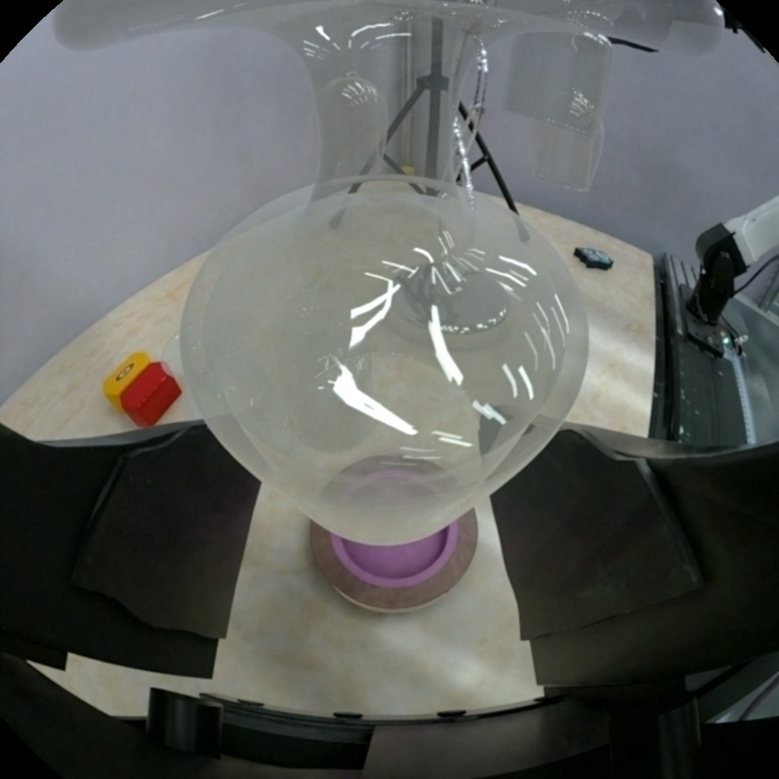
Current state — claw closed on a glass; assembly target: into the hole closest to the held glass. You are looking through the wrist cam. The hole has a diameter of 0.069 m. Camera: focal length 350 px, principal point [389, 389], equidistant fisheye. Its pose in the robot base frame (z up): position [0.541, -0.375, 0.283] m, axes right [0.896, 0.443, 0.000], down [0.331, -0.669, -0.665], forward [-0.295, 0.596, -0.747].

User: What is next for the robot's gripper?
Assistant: Tilt the glass's top 13° away from the viewer, pivoting on its lower end. Shift the glass 4.5 mm to the right and 11.6 mm away from the viewer. Then push it straight in.
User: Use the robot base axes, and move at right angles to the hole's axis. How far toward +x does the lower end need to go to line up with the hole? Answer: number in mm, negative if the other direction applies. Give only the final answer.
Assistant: -1.0
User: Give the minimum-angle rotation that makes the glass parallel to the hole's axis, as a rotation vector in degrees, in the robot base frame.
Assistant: [-11, -6, 0]
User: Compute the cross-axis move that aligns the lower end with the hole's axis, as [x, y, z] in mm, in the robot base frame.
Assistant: [-1.0, 12.4, 0.0]
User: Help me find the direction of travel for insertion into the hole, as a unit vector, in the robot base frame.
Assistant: [0.00, 0.00, -1.00]
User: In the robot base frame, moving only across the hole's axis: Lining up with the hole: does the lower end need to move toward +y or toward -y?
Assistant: +y
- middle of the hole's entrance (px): [394, 525]
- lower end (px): [383, 439]
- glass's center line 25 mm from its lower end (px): [384, 404]
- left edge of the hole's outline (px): [338, 524]
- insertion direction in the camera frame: [0.00, 0.67, 0.75]
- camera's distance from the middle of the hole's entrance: 22.2 cm
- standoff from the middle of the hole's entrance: 115.4 mm
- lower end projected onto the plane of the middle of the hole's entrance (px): [386, 542]
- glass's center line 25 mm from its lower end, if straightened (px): [382, 387]
